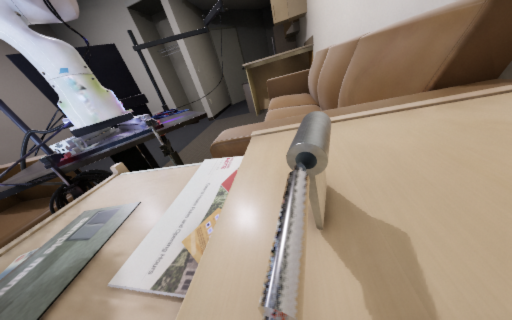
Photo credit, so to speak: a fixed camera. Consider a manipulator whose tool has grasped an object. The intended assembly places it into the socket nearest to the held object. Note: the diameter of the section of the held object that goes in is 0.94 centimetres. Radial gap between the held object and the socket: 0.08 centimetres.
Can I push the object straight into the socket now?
Not yet. Swing the object's back end 5° left and 3° away from the camera, pivoting on its leading end. Shift the object 0.22 cm right and 0.11 cm away from the camera. Then push it straight in.
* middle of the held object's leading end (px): (300, 163)
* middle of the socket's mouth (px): (305, 160)
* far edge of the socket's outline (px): (303, 168)
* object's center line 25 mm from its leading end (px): (295, 201)
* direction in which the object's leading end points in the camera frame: [0.31, -0.54, 0.78]
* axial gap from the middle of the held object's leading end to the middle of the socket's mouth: 0.49 cm
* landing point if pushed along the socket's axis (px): (302, 157)
